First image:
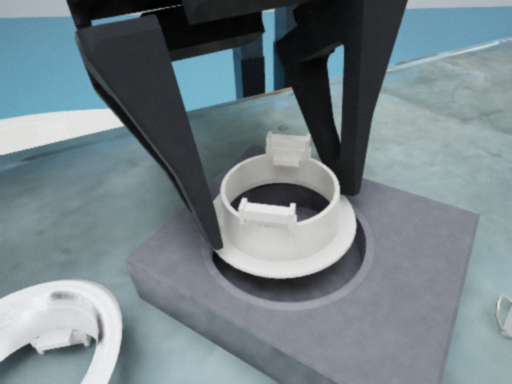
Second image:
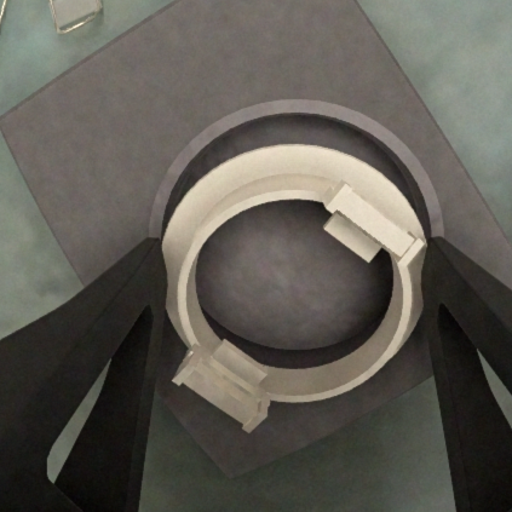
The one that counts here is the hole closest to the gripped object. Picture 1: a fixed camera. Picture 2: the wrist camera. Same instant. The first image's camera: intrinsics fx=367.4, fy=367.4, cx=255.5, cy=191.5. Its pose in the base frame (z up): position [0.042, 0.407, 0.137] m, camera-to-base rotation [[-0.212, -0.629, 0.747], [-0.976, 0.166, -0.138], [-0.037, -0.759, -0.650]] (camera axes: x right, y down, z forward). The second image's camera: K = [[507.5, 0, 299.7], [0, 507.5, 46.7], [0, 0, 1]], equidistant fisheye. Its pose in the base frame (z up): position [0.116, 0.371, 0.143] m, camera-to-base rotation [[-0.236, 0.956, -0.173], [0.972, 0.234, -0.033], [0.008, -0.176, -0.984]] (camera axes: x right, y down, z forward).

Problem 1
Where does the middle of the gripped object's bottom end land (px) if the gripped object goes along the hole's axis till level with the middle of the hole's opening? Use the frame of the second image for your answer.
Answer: [294, 274]

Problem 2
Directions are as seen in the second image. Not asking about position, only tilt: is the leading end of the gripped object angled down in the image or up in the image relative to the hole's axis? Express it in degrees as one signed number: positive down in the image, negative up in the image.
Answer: -1

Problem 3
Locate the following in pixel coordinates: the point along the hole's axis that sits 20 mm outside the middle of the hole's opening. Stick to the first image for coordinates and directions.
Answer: [287, 197]

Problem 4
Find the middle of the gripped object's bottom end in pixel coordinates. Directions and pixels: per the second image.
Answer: [294, 277]

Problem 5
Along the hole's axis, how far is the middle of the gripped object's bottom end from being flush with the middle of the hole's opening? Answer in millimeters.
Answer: 3 mm

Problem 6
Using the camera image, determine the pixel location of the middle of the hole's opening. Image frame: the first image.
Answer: [286, 234]

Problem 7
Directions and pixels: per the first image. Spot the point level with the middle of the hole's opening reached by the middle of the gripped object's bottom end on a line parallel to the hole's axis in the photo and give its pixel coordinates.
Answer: [279, 224]

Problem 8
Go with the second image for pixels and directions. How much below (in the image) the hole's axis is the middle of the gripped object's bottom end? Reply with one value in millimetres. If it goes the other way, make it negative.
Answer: 6

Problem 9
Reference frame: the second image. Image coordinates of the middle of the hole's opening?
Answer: [296, 248]

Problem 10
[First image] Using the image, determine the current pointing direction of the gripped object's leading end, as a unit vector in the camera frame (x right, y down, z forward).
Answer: [0.05, 0.77, 0.64]

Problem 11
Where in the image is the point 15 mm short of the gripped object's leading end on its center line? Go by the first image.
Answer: [279, 191]

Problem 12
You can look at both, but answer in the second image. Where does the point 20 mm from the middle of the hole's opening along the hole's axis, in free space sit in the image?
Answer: [296, 270]

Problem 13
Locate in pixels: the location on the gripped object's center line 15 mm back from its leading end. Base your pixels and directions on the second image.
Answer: [294, 299]

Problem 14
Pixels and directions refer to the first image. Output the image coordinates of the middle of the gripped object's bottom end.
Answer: [279, 219]
